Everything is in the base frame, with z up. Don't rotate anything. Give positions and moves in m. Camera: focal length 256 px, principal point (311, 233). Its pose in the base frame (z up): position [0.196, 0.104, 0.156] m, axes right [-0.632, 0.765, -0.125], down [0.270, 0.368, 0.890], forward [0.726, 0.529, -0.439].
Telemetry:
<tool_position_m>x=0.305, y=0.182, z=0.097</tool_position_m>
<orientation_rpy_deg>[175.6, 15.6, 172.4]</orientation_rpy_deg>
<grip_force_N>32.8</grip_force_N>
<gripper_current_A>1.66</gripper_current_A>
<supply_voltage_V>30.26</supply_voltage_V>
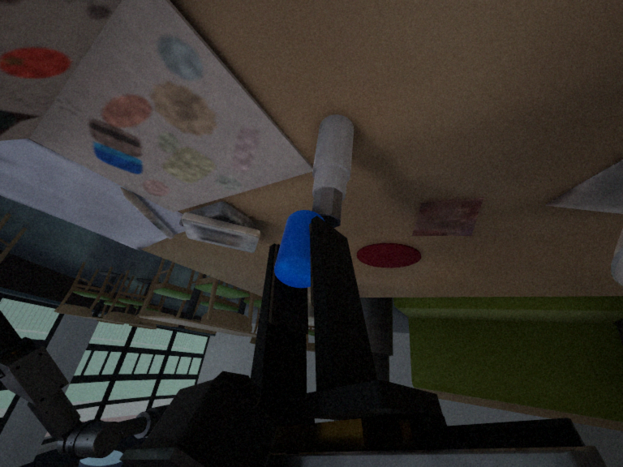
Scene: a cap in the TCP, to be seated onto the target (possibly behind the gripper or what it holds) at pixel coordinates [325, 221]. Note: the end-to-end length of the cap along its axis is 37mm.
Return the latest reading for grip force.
32.8 N
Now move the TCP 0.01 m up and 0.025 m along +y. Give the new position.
x=0.305, y=0.207, z=0.107
